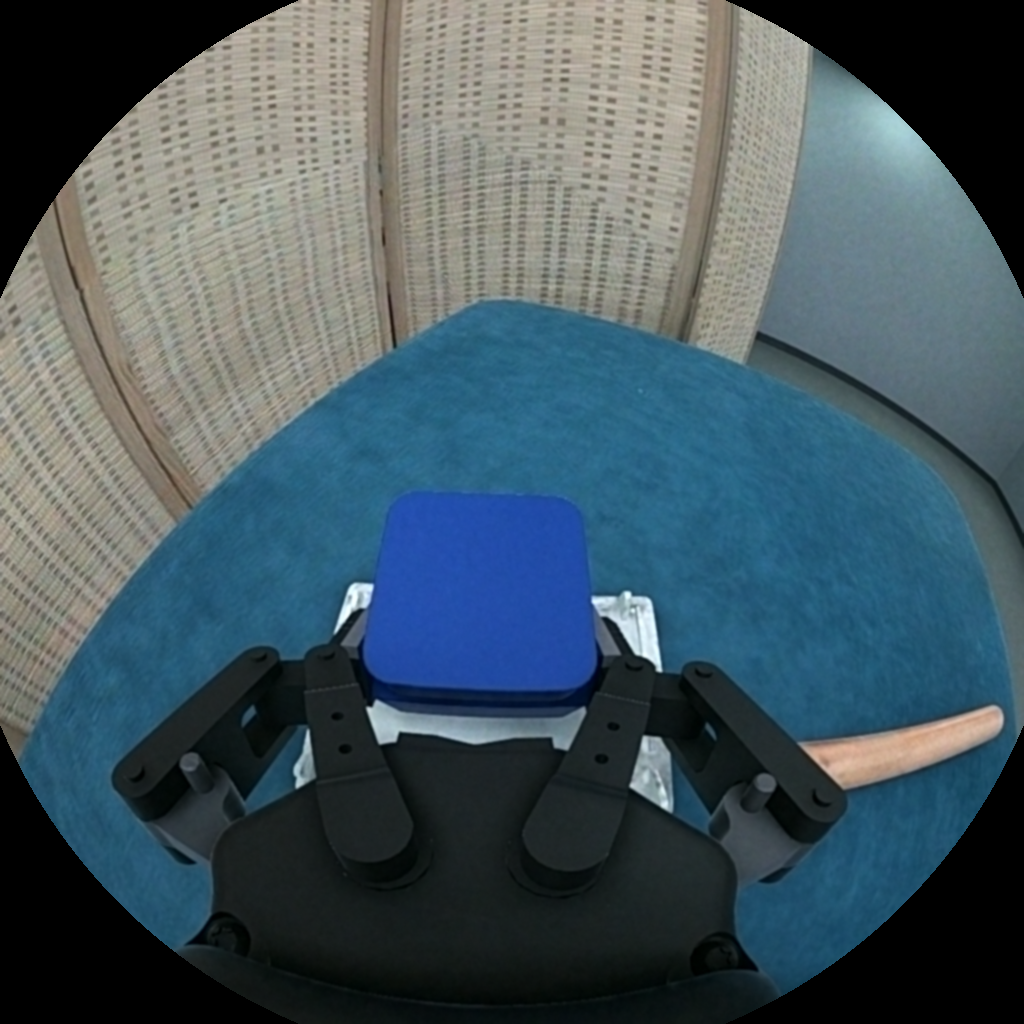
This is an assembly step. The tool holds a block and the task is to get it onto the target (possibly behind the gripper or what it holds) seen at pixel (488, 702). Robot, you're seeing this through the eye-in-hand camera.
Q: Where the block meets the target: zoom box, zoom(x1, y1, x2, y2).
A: zoom(170, 430, 760, 1020)
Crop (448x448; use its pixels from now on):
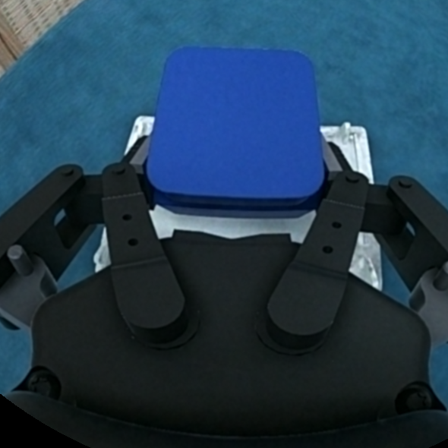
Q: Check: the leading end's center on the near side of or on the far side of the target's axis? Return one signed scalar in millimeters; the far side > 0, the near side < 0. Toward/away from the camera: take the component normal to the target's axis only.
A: 24.9
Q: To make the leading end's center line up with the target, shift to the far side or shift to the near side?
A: Near side
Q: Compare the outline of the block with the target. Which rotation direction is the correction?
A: Clockwise
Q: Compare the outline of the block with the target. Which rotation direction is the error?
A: Counterclockwise
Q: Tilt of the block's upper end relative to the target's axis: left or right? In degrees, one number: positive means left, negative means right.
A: -1
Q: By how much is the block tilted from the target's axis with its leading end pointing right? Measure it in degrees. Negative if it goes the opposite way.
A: -1
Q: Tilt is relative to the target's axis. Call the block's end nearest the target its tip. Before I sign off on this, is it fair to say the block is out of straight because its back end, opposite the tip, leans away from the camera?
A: No
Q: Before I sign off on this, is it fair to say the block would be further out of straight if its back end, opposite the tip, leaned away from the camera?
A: No
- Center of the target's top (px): [241, 206]
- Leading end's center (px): [237, 159]
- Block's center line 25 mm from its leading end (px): [237, 143]
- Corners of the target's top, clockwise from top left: [132, 113], [365, 125], [384, 293], [95, 276]
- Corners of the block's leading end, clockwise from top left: [185, 103], [294, 107], [299, 218], [173, 213]
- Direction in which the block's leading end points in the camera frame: [-0.06, 0.58, 0.81]
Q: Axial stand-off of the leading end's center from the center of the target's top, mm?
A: Can't tell exactly from nearly end-on: probably 0 to 11 mm. A side view would help.
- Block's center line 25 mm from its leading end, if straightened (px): [236, 139]
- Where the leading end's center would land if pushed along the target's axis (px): [238, 163]
